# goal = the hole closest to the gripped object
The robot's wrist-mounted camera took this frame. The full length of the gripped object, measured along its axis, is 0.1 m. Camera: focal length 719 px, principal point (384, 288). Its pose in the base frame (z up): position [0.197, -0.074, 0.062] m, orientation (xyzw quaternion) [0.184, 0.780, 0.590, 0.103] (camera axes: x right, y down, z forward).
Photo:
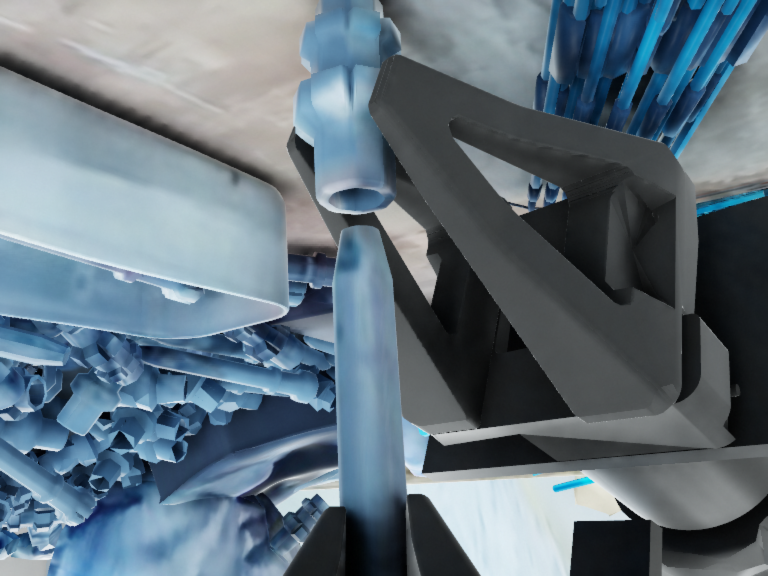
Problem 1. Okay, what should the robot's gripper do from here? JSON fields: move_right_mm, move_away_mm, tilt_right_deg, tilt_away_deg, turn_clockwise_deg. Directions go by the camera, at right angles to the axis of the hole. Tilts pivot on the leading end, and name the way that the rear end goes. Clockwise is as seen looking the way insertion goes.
{"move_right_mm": -0.3, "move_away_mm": 7.0, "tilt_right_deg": 0, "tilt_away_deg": 0, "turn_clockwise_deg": 0}
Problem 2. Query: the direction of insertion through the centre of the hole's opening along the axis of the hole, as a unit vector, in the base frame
[0.00, 0.00, -1.00]
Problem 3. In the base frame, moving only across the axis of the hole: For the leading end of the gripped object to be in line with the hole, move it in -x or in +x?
+x
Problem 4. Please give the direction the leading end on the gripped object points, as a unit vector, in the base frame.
[0.00, -0.01, -1.00]
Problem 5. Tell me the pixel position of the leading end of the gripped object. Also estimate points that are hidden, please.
(359, 232)
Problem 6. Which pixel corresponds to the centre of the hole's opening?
(356, 199)
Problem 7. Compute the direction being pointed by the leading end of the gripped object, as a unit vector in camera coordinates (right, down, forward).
[-0.06, -0.96, 0.28]
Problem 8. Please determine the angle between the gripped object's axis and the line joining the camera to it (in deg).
69 deg
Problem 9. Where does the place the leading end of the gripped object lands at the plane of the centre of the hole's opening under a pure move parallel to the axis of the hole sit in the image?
(357, 183)
